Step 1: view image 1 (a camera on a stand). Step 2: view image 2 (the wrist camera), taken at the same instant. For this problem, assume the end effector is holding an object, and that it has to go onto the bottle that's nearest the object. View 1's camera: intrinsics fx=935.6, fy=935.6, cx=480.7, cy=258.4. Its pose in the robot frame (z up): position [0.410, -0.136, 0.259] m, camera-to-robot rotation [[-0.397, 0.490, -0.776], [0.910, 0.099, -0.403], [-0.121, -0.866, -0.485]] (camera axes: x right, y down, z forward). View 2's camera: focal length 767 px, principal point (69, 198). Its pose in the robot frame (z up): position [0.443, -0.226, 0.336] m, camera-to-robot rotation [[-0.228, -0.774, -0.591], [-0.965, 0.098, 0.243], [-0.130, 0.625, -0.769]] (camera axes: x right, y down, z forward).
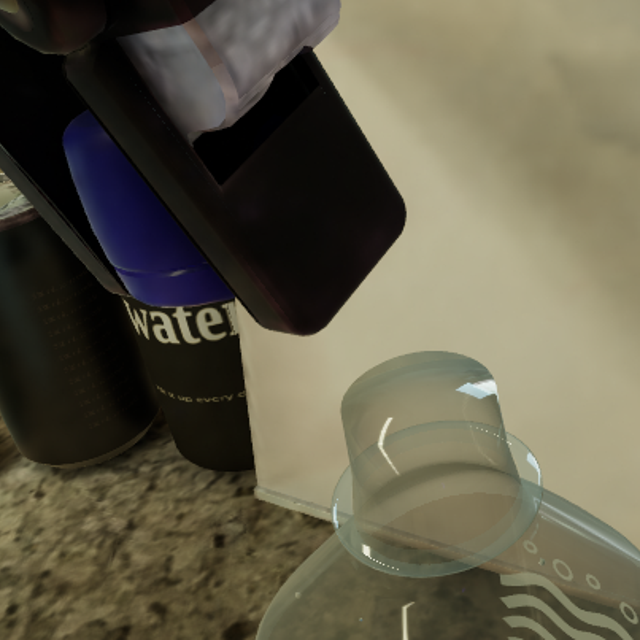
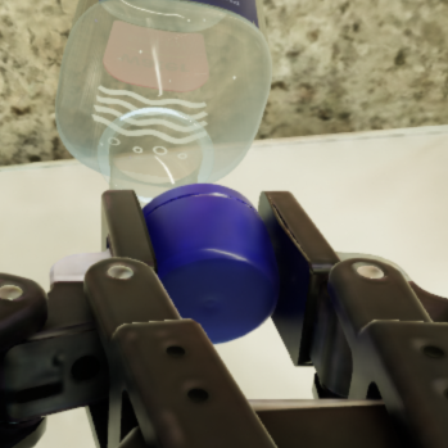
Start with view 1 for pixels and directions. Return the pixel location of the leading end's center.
(243, 254)
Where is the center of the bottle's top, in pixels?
(418, 396)
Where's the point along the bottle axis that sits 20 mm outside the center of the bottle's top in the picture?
(395, 279)
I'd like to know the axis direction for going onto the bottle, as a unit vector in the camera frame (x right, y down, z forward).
[0.12, 0.87, 0.49]
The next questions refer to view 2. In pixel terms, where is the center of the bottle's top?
(152, 198)
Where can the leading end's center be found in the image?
(194, 231)
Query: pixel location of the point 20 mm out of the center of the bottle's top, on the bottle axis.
(148, 249)
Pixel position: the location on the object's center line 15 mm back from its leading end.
(204, 279)
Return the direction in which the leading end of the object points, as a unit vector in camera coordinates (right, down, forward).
[-0.02, -0.64, 0.77]
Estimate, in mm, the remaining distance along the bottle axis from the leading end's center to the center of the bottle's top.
30 mm
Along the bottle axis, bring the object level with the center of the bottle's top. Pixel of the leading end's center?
(195, 153)
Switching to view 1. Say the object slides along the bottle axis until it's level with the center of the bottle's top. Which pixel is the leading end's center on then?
(295, 437)
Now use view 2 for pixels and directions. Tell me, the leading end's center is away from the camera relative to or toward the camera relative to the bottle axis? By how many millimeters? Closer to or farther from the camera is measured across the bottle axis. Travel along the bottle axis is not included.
15 mm toward
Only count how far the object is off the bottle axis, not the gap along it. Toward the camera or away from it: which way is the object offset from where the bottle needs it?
Toward
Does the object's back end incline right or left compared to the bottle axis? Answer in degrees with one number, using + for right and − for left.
8
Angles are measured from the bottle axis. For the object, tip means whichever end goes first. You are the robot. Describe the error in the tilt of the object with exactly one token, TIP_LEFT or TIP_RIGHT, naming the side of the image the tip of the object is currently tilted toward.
TIP_LEFT
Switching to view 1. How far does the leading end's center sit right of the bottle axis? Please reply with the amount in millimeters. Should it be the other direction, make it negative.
-18
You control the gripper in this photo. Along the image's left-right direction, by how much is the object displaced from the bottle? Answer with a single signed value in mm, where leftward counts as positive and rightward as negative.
+18 mm
